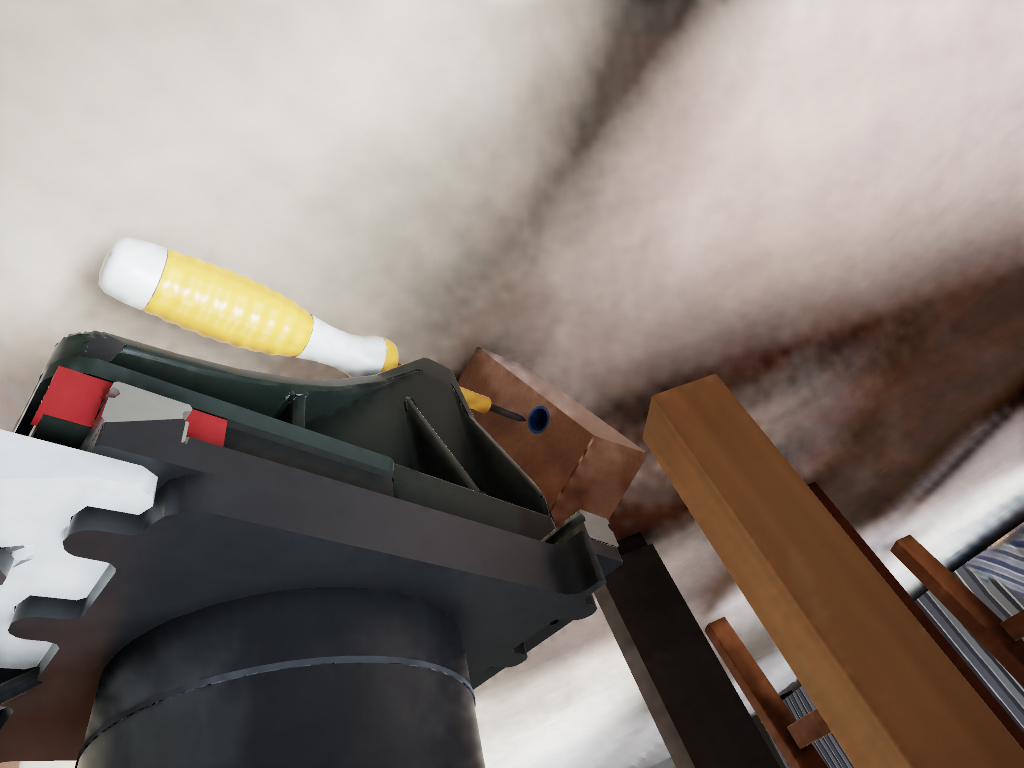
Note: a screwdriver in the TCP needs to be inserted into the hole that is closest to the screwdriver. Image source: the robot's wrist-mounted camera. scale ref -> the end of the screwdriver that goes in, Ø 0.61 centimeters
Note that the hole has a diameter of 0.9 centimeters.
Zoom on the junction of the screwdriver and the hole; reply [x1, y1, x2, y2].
[470, 360, 580, 470]
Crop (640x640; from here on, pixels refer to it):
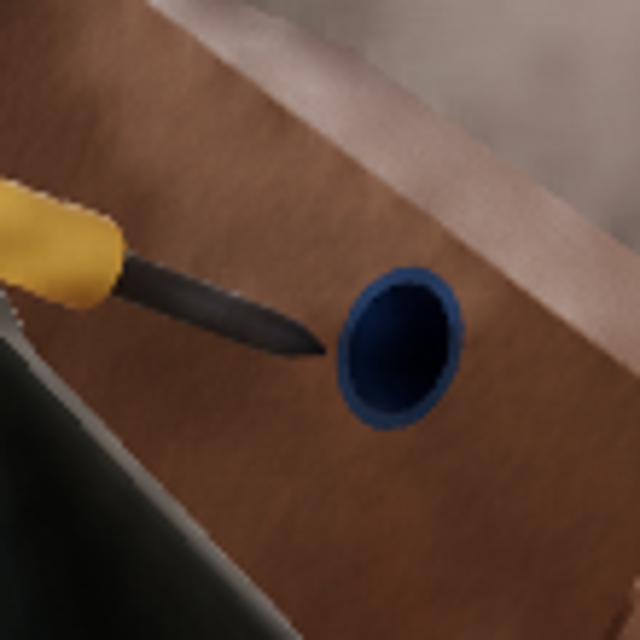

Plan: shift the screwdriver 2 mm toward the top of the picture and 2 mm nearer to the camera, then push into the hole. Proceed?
Not yet. Swing the screwdriver's rear end 2 degrees toward the bottom of the picture and 3 degrees nearer to the camera, pivoting on its leading end. Then make that move, and push it straight in.

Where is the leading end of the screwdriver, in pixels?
[322, 351]

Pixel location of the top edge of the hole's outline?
[419, 283]

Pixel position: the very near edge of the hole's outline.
[446, 363]

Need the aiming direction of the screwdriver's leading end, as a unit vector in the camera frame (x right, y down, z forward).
[0.70, 0.30, 0.65]

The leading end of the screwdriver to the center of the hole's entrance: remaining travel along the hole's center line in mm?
5 mm

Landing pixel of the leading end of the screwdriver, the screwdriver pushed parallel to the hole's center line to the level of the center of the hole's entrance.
[369, 366]
